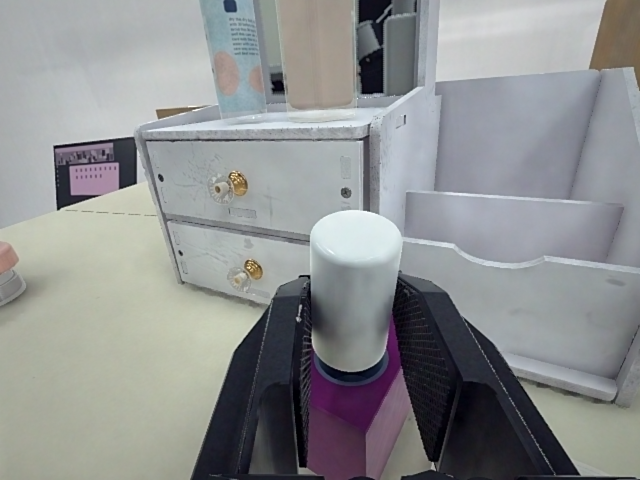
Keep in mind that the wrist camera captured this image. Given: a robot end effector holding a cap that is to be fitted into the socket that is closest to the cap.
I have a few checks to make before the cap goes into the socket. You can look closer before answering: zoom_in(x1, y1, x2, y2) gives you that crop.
zoom_in(130, 100, 510, 480)
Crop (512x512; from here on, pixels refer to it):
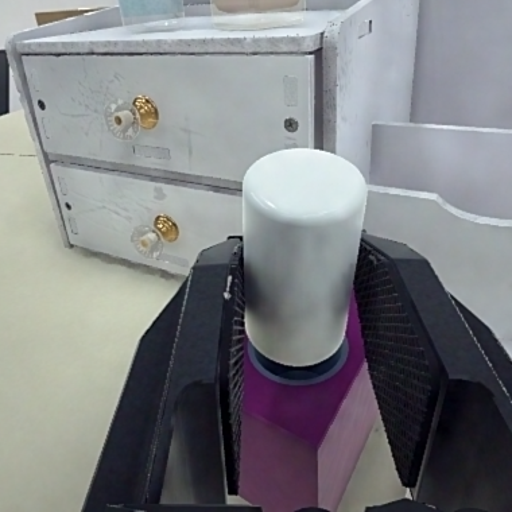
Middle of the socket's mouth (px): (297, 343)
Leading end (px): (294, 321)
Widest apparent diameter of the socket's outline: 89 px
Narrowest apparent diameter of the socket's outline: 67 px
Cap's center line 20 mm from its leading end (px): (298, 262)
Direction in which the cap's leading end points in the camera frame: [0.01, 0.81, 0.59]
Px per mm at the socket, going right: 3.5
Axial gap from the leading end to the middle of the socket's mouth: 19.0 mm
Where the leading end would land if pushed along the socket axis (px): (297, 378)
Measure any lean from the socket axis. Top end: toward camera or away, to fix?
away
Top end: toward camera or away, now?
toward
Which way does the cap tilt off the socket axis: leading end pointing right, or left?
Left
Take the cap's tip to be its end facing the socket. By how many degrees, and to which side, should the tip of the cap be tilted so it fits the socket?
4.0° to the right
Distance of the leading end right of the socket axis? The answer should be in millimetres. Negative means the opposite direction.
-0.4
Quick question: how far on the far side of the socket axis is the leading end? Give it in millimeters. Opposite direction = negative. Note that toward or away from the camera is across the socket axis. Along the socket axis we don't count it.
-12.0
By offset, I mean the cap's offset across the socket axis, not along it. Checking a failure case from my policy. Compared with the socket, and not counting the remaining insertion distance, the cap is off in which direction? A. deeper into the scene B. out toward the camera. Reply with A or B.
B
